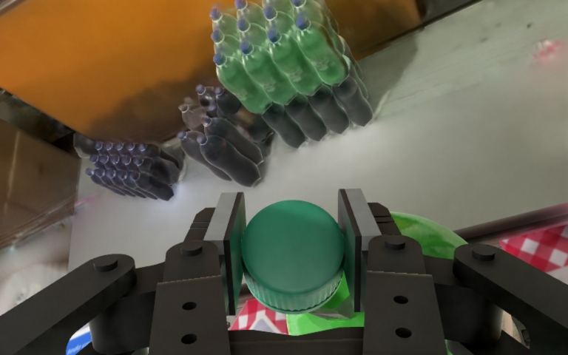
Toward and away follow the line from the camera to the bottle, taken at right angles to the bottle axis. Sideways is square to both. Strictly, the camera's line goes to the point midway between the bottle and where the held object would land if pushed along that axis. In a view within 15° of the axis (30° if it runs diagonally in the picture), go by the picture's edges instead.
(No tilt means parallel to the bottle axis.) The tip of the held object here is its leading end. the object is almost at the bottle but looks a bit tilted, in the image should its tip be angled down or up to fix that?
its tip should be angled up.

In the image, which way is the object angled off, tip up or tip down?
Tip down

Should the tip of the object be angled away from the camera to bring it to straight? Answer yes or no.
no

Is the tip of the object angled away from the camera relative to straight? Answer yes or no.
yes

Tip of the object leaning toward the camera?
No

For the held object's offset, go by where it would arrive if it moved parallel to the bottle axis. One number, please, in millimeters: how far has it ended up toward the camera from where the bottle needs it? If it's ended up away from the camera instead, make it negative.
-5.5 mm

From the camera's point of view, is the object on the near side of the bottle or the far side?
The far side.
